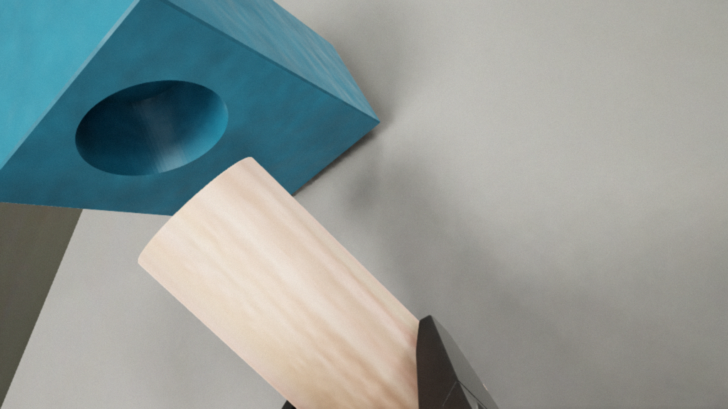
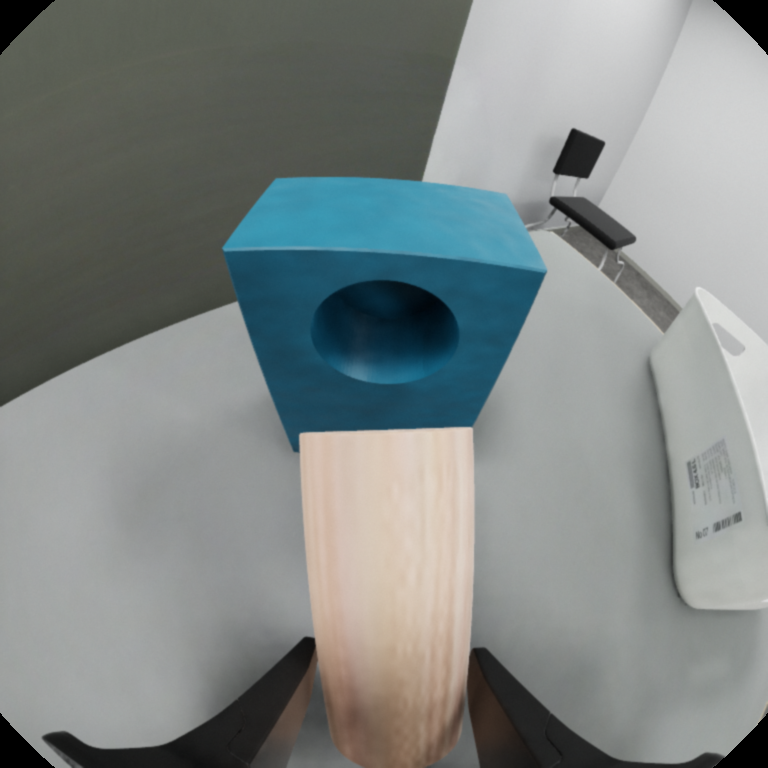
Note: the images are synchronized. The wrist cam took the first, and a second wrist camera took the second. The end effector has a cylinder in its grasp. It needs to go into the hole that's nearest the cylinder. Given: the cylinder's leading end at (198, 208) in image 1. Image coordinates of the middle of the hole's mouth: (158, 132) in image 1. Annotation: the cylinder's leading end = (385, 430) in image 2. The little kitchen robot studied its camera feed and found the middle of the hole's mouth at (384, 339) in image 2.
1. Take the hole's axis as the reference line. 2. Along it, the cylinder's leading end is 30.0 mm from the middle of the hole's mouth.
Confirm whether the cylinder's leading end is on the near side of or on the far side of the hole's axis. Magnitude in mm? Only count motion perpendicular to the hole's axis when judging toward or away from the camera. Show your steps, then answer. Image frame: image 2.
Image 2: leading end at (385, 430), hole at (384, 339)
Image 1: leading end at (198, 208), hole at (158, 132)
Let g be the gap along the axis, d the offset away from image 2's camera, and s the offset to the right in image 2
s ≈ 1.9 mm
In image 2 it looks 22.7 mm out along the axis: 0.73 g + 0.68 d - 0.01 s = 22.7
In image 1 it looks 2.3 mm across the axis (right is positive): 0.68 d + 0.73 s = 2.3
Solving: g = 29.9 mm, d = 1.3 mm
So: far side, 1.3 mm

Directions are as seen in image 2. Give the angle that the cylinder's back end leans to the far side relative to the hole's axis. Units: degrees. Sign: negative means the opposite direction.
29

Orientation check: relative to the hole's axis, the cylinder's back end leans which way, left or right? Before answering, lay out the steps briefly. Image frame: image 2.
Leading end at (385, 430)
50 mm back along its center line: (391, 608)
If it were straight, that would be at (374, 638)
The difference has a component of 19.4 px right
At about 4.17 px/mm, that's 19.4 / 4.17 = 4.7 mm
Its back end leans asin(4.7 / 50) = 5° that way, so its leading end points left
So: right
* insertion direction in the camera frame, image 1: [-0.46, -0.82, 0.33]
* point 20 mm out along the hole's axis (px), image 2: (380, 395)
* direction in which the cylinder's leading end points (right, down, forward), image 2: [-0.03, -0.99, 0.12]
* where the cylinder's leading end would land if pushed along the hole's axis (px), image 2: (390, 343)
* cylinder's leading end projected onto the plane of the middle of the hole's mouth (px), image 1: (165, 129)
